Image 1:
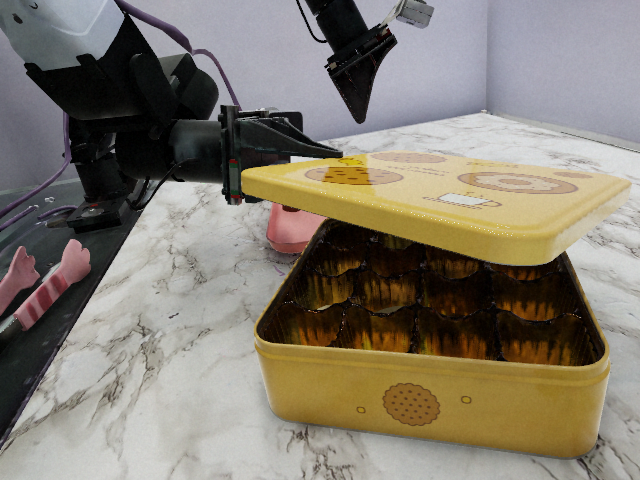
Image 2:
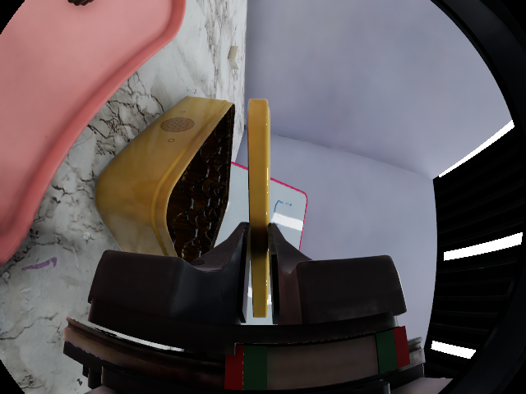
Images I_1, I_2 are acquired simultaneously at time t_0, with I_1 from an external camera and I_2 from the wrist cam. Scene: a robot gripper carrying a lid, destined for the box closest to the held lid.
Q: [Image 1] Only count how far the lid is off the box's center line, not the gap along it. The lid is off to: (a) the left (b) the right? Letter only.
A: b

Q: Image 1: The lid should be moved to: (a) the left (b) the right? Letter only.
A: a

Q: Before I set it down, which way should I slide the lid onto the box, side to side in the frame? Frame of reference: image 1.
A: Left

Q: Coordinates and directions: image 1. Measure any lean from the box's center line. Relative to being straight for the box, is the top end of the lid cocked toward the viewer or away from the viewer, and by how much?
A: Away from the viewer, 8°

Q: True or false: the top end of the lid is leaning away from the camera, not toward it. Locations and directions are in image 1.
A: True

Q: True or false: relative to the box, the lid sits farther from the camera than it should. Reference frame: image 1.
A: True

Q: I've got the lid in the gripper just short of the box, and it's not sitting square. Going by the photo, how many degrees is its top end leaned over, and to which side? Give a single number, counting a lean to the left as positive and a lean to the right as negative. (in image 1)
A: -8°

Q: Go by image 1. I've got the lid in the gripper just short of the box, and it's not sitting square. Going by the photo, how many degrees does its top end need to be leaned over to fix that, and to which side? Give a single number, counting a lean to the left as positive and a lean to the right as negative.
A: 8°

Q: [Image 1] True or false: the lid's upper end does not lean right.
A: false
